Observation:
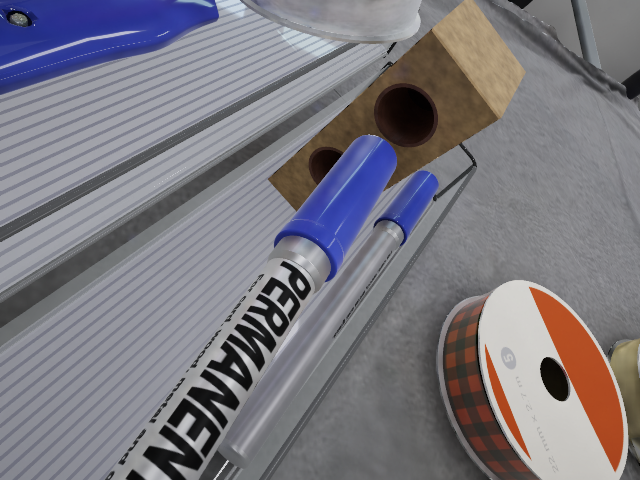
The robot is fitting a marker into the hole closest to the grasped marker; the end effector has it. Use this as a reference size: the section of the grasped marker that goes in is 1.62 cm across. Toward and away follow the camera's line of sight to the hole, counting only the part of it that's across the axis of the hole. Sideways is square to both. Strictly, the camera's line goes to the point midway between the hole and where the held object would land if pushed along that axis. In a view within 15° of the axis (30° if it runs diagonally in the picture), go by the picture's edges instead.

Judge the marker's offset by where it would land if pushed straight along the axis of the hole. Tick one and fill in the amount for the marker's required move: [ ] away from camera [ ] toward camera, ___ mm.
Toward camera, 7 mm

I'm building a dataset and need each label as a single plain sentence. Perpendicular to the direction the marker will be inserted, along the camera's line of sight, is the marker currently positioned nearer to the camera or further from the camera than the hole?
It is positioned further from the camera.

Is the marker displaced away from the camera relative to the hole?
Yes

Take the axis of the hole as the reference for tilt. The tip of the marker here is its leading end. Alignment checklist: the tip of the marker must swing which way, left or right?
right

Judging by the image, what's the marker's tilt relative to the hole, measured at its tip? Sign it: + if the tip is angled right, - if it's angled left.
-4°
